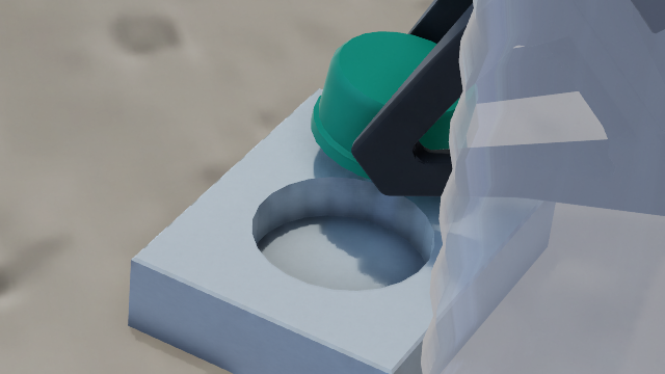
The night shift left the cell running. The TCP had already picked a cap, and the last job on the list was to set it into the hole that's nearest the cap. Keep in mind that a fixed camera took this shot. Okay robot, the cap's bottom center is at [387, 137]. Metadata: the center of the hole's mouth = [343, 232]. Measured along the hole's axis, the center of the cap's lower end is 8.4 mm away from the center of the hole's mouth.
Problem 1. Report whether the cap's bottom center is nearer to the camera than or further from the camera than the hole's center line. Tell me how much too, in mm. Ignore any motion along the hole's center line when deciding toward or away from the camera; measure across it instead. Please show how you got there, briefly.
Bottom at [387, 137], hole at [343, 232]
Gap along the axis ≈ 8.4 mm
Pushed straight in, it lands at [384, 166]
Its miss has a component of 70.5 px further from the camera
Scale that way ≈ 2.59 px/mm
Offset = 70.5 / 2.59 = 27.2 mm
So: Further, 27.2 mm
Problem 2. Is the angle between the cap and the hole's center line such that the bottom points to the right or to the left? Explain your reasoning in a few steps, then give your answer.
Bottom at [387, 137]
10 mm back along its center line: [397, 103]
If it were straight, that would be at [392, 102]
The difference has a component of 5.7 px to the right
At about 4.32 px/mm, that's 5.7 / 4.32 = 1.3 mm
Its back end leans asin(1.3 / 10) = 7° that way, so its bottom points to the left
So: Left
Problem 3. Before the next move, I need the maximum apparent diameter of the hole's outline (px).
184 px
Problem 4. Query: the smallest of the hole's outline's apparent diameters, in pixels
112 px
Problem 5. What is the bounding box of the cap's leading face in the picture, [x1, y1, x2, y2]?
[311, 90, 464, 186]
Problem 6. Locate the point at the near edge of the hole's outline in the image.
[335, 289]
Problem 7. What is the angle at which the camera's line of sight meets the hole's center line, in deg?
52 degrees
